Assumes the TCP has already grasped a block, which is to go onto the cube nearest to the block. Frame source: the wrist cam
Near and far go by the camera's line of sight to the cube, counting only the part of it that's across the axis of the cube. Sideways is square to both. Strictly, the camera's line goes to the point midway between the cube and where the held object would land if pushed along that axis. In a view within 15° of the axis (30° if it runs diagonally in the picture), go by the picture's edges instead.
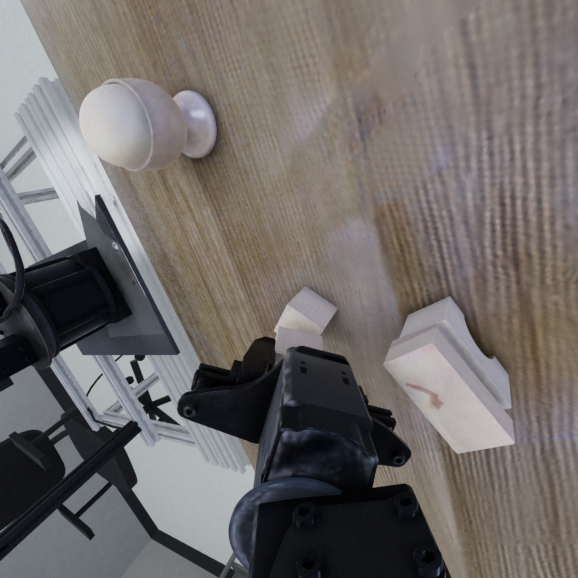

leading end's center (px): (295, 347)
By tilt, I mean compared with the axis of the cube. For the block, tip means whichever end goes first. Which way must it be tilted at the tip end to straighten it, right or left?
right
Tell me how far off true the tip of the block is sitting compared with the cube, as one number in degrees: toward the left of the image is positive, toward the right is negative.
20°
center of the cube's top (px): (296, 330)
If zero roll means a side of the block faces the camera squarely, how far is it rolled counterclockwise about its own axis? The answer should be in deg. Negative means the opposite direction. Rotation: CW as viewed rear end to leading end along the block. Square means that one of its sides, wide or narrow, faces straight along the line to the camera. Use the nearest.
-11
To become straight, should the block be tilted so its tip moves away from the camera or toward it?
It should be tilted so its tip moves toward the camera.
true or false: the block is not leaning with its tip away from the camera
false
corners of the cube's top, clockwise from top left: (286, 303), (323, 329), (305, 355), (272, 331)
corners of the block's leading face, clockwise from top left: (278, 325), (322, 335), (310, 369), (269, 359)
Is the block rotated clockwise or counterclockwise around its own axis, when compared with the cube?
counterclockwise
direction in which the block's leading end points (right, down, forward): [0.06, -0.44, 0.90]
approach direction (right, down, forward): [0.47, -0.42, 0.77]
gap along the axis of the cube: 14.8 mm
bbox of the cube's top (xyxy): [272, 303, 323, 355]
